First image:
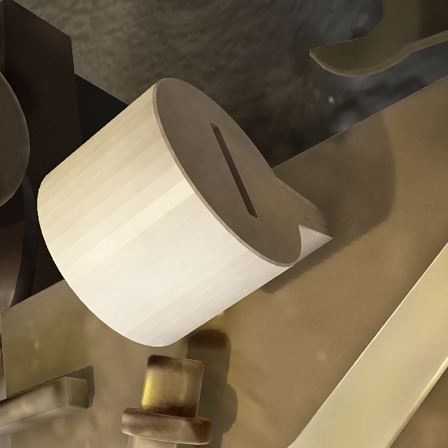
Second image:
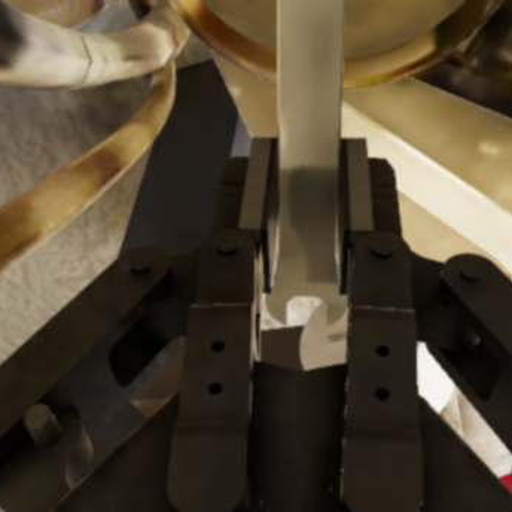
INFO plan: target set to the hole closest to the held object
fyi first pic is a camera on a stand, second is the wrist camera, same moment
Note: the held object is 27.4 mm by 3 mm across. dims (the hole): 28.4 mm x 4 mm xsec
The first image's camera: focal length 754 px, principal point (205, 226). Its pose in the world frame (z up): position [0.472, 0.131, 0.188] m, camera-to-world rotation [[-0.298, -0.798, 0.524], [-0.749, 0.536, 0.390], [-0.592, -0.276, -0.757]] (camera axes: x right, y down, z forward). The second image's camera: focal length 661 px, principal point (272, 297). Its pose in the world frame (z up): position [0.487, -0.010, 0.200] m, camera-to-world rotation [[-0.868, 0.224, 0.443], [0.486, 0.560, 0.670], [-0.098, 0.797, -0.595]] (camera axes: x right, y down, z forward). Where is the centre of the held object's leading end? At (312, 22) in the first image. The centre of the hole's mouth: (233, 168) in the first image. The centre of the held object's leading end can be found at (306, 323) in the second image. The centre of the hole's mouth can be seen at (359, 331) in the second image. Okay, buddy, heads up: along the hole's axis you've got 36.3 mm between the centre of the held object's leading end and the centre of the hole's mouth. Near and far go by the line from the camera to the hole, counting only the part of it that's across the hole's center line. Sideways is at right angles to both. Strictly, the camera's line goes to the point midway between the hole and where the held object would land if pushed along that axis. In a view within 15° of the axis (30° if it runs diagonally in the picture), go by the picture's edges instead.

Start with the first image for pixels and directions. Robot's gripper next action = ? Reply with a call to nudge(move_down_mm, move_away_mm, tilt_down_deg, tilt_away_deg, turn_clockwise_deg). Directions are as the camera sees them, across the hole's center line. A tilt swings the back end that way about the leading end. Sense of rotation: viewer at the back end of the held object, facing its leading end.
nudge(14.6, 12.2, -24, 14, 2)
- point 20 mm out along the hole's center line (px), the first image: (300, 118)
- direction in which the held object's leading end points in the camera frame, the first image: [-0.85, 0.09, 0.52]
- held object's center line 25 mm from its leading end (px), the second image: (307, 272)
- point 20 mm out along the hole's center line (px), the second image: (338, 303)
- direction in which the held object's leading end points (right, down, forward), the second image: [0.03, 0.66, 0.75]
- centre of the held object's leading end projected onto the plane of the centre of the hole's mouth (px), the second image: (349, 374)
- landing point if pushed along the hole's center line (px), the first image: (180, 128)

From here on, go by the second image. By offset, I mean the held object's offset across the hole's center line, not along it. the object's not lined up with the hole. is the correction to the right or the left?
to the right
